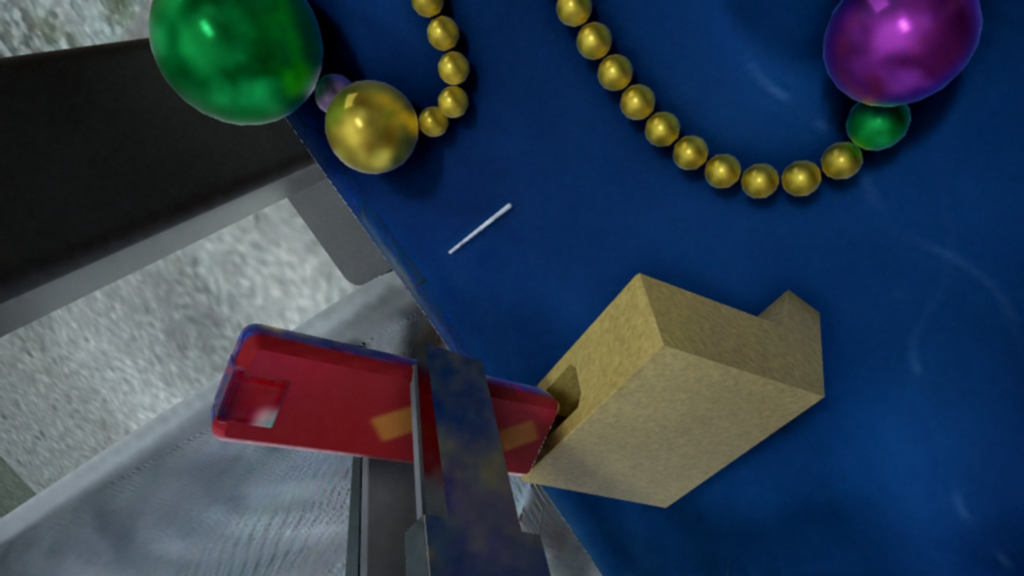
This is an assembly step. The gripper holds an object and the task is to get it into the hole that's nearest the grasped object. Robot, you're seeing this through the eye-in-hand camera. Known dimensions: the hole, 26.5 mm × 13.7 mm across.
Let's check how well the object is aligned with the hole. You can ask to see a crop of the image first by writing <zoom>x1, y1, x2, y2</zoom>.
<zoom>140, 96, 620, 576</zoom>
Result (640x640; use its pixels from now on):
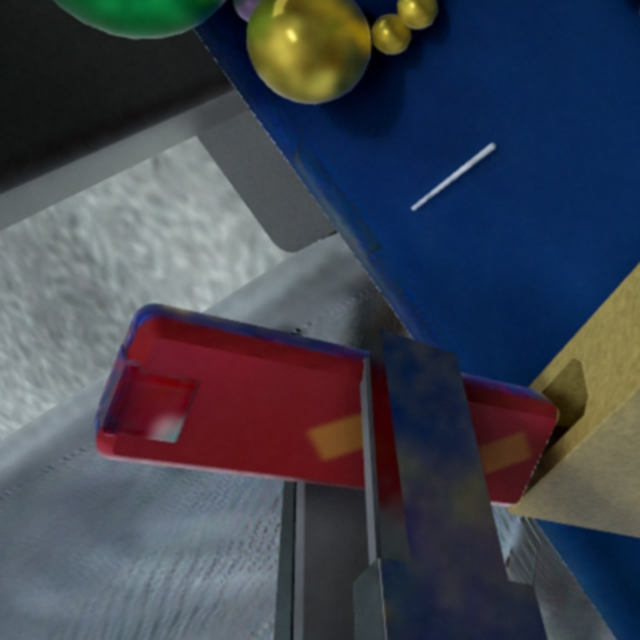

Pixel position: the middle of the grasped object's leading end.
[532, 449]

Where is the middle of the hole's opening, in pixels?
[549, 415]

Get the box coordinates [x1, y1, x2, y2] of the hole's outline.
[514, 351, 590, 477]

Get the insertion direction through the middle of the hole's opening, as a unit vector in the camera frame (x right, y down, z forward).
[0.88, 0.29, 0.39]

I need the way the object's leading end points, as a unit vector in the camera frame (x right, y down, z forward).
[0.79, 0.27, 0.55]

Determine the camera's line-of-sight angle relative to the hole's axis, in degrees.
61°

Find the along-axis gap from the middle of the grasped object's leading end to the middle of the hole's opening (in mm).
2 mm

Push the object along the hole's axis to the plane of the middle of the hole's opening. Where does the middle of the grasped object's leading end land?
[541, 451]

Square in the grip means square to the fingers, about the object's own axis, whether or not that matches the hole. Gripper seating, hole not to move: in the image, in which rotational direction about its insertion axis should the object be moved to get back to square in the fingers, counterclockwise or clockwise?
Clockwise

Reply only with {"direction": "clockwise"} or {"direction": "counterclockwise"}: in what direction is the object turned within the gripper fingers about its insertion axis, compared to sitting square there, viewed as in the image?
{"direction": "counterclockwise"}

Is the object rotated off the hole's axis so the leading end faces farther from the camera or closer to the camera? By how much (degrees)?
farther, 11°

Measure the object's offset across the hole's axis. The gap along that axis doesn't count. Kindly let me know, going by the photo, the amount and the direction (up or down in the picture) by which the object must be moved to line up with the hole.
Up, 7 mm

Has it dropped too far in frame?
Yes

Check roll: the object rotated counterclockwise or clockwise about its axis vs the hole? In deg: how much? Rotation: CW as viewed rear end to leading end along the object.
counterclockwise, 30°

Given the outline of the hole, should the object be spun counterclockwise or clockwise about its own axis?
clockwise

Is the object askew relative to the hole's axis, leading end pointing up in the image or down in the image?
up

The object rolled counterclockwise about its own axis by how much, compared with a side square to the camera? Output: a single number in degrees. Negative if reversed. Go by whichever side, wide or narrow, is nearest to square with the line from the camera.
-25

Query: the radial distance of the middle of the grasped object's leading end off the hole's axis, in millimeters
7 mm
